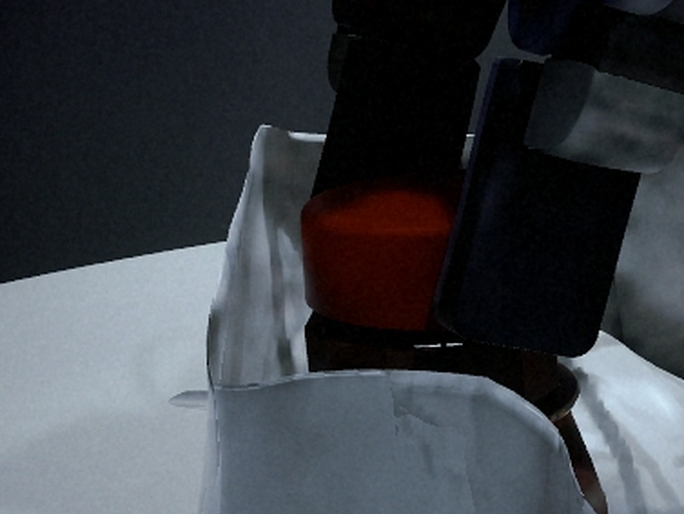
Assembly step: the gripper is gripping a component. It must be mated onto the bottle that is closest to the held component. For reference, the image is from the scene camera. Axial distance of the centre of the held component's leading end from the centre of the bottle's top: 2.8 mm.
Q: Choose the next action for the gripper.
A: Shift the component 3.5 mm left and 1.5 mm towards the camera. Then push it straight on.
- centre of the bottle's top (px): (428, 311)
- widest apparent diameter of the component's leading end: 293 px
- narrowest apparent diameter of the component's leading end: 75 px
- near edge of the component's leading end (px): (454, 329)
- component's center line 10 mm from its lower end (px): (446, 224)
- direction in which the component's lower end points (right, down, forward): [0.08, 0.98, 0.18]
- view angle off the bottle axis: 73 deg
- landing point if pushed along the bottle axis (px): (451, 306)
